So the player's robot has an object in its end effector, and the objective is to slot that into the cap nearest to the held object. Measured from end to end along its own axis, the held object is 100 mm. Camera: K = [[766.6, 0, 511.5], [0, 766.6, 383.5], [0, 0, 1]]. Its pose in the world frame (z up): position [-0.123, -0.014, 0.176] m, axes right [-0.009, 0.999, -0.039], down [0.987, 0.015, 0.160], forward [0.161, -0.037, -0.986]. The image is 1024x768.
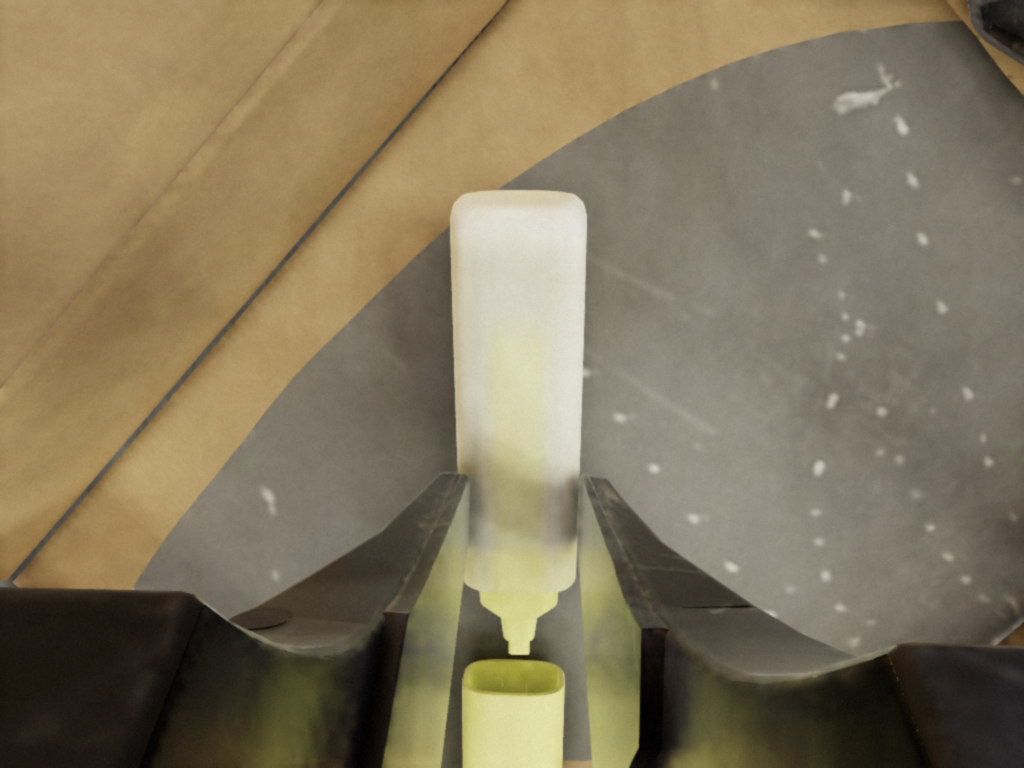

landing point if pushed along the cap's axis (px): [518, 695]
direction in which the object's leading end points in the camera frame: [0.00, 0.91, 0.42]
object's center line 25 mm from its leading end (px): [518, 561]
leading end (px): [519, 652]
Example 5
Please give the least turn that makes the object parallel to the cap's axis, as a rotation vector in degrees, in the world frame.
[0, -16, 0]
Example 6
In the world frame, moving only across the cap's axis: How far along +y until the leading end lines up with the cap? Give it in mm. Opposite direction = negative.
-1.4
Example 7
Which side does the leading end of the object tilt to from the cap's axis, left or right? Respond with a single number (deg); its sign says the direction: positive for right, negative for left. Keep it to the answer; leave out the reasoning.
+1
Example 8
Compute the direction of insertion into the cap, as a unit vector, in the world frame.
[1.00, 0.00, 0.00]
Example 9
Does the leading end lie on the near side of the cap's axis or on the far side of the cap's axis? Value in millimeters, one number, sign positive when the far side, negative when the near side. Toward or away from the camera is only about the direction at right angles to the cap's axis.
-7.6
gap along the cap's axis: 10.1 mm
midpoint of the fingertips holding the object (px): [519, 468]
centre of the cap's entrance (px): [513, 676]
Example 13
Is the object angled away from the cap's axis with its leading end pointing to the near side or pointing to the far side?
far side
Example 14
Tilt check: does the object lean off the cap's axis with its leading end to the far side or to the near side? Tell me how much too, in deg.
16° to the far side
